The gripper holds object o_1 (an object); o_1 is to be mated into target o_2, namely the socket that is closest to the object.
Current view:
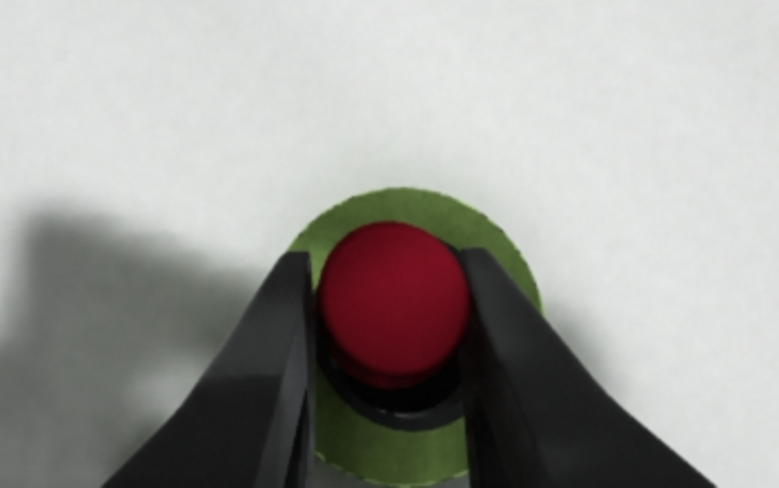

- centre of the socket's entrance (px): [404, 329]
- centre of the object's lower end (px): [386, 310]
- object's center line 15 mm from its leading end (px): [401, 305]
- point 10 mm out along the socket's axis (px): [411, 325]
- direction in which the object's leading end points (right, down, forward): [-0.09, 0.31, 0.95]
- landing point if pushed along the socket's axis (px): [384, 313]
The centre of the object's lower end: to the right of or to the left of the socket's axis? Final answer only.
left
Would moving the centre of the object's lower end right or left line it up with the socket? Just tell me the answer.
right
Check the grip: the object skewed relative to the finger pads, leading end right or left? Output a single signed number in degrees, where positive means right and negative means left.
-5
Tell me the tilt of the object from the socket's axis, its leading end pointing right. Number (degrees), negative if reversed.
-3
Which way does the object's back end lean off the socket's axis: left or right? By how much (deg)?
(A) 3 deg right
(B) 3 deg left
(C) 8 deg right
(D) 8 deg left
A
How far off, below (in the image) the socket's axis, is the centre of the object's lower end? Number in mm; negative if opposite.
-1.9
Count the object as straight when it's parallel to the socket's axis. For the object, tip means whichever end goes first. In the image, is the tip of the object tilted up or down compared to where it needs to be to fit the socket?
up
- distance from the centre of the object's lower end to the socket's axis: 3.3 mm
